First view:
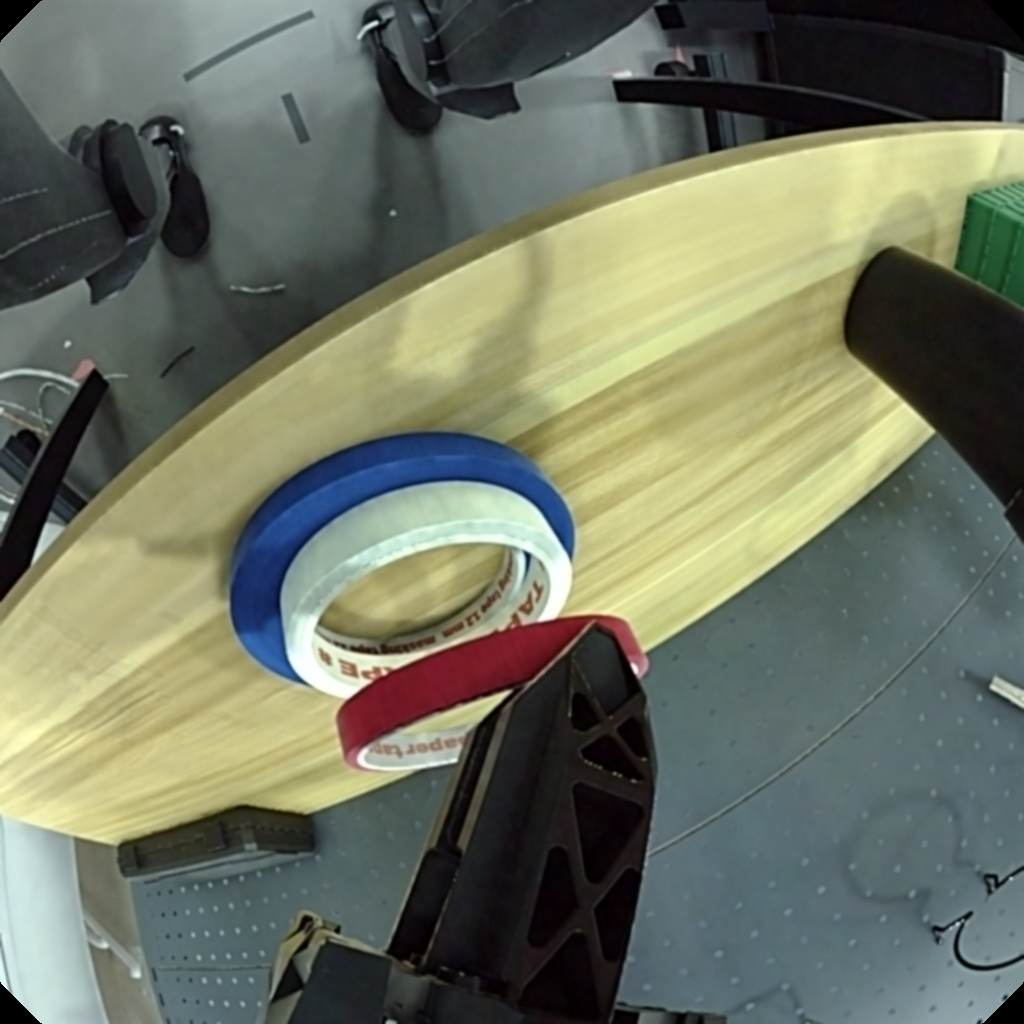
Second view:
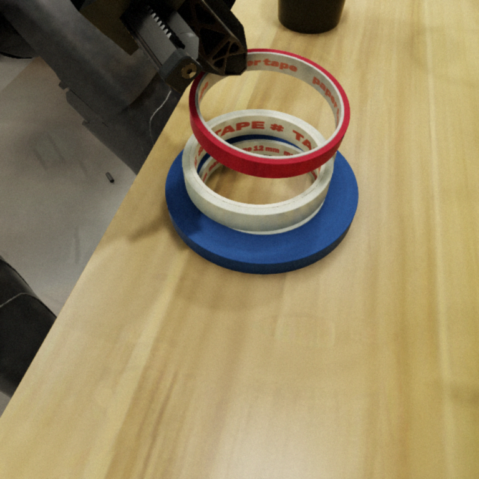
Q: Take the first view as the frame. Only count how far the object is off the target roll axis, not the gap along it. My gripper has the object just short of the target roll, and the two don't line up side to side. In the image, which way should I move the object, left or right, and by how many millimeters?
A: Left, 6.6 mm
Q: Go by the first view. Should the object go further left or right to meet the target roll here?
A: left
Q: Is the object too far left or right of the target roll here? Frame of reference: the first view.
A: right
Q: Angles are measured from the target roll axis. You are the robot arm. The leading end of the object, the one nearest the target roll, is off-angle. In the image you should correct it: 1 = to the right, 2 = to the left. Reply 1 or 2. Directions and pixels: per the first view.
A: 2
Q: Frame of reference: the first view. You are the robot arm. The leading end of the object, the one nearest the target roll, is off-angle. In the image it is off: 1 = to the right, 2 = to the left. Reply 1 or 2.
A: 1
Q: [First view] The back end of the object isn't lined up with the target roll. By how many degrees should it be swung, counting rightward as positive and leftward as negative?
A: +4.1°
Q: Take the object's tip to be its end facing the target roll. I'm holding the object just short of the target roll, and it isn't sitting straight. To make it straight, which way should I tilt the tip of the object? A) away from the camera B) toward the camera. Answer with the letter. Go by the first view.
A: A
